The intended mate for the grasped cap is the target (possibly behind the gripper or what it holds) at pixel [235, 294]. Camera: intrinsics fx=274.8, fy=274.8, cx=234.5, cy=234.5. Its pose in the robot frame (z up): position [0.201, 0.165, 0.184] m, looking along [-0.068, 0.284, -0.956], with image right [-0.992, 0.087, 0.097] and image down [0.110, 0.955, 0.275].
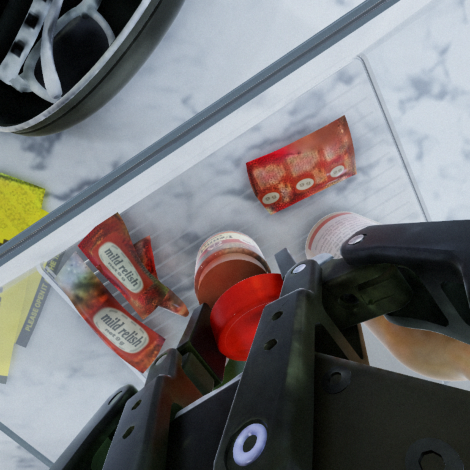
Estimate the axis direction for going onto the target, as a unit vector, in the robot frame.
[0.00, 0.00, -1.00]
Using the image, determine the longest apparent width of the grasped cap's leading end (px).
95 px
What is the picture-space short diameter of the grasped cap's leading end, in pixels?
57 px
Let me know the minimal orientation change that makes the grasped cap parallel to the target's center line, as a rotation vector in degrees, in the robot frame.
[20, 11, 0]
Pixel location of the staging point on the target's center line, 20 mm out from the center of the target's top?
(240, 315)
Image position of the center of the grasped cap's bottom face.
(256, 308)
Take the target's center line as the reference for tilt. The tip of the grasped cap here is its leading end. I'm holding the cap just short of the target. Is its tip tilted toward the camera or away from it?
Toward the camera.
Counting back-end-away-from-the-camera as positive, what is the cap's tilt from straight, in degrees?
22 degrees
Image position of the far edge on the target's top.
(244, 326)
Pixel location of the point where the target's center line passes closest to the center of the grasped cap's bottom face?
(239, 312)
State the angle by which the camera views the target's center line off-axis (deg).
29°
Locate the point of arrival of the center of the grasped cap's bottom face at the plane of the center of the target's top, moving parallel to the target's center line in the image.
(250, 291)
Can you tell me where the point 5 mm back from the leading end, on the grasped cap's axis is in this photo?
(260, 316)
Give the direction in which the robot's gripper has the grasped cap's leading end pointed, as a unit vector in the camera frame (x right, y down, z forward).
[-0.30, -0.56, 0.77]
